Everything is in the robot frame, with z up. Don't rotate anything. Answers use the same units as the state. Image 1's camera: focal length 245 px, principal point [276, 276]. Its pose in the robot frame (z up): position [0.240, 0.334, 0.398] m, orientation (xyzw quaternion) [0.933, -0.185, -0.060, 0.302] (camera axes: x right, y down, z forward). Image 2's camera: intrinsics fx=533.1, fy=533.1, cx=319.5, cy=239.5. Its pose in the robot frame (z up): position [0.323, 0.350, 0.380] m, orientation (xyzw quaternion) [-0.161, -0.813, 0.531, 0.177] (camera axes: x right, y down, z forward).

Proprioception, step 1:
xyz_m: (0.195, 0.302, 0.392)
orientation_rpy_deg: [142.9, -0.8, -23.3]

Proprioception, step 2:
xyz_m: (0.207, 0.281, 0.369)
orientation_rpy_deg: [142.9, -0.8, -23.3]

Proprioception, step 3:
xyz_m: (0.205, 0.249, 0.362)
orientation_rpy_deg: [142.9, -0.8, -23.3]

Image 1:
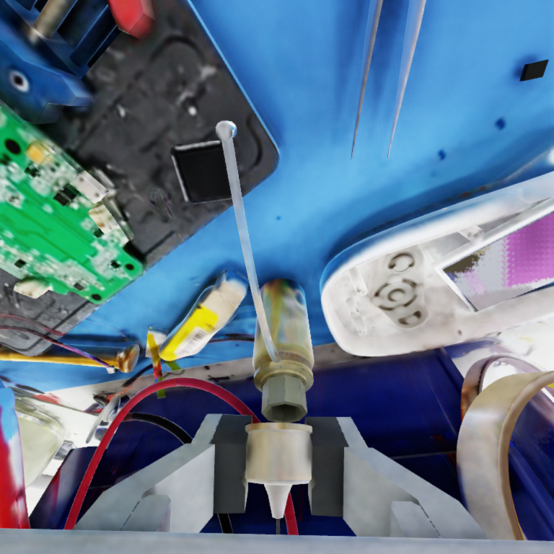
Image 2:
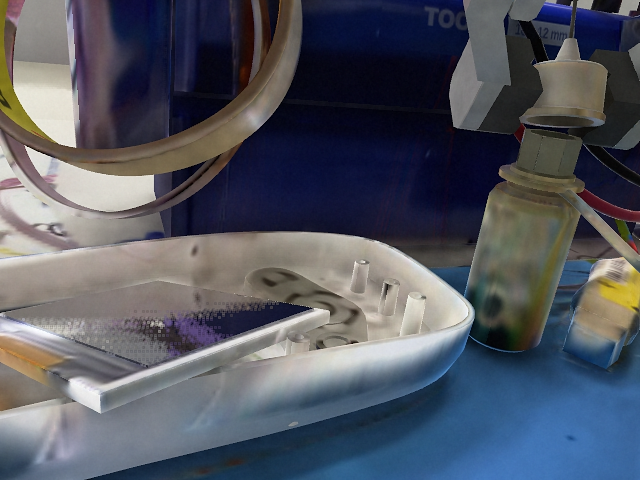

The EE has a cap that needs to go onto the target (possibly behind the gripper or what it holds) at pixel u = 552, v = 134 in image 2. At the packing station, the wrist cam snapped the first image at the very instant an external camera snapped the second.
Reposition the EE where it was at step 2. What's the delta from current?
(0.002, 0.032, 0.007)
